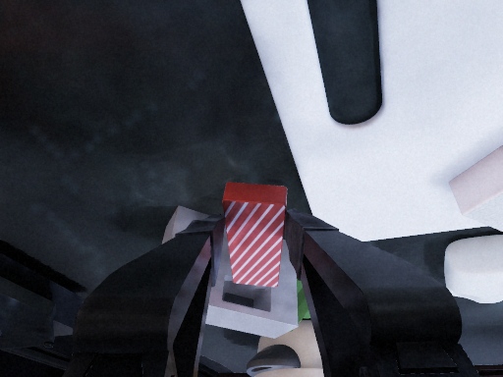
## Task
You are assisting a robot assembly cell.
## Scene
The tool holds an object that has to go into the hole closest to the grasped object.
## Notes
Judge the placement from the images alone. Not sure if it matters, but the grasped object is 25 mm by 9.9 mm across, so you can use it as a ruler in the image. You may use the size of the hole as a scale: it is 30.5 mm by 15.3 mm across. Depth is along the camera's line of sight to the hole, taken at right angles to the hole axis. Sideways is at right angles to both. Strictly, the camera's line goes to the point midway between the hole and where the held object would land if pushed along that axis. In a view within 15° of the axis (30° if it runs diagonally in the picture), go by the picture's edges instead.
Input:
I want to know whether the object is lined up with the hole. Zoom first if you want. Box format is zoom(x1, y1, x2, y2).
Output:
zoom(170, 120, 400, 350)
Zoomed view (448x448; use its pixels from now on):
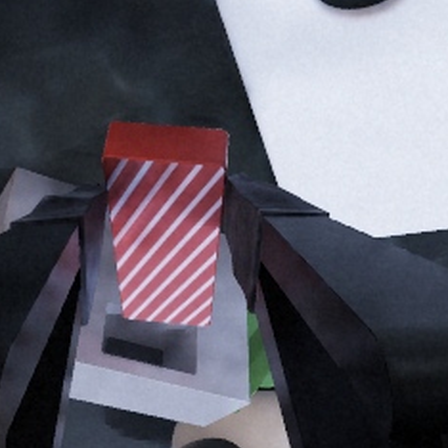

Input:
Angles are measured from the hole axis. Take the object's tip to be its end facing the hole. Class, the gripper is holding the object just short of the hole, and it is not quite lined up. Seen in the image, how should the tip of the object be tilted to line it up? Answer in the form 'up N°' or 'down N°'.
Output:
up 19.3°

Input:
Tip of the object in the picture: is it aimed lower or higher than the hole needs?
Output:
lower

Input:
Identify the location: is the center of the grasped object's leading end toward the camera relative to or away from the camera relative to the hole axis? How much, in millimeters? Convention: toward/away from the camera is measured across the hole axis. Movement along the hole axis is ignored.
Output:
3.9 mm away

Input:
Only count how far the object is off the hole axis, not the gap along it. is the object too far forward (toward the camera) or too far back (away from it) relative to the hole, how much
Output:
too far back, 3.9 mm

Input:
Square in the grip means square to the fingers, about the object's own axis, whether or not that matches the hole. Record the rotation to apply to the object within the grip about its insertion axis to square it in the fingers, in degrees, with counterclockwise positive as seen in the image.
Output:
+6.8°

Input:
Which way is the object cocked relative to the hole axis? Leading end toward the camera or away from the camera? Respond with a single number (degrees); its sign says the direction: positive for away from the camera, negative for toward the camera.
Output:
20.2

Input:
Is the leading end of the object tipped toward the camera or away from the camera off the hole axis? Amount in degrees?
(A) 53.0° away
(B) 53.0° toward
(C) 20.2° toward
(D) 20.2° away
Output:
D

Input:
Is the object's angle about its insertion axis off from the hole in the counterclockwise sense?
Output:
No.

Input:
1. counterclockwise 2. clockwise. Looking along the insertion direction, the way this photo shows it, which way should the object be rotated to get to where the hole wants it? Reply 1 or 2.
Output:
1

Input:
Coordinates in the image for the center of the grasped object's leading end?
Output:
[167, 307]

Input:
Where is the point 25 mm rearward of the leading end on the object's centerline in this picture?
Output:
[167, 265]

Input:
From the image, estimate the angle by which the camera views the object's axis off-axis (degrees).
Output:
25.1

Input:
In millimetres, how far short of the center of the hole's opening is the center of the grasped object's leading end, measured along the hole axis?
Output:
10.4 mm

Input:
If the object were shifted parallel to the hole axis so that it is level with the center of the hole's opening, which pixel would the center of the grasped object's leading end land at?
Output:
[151, 320]
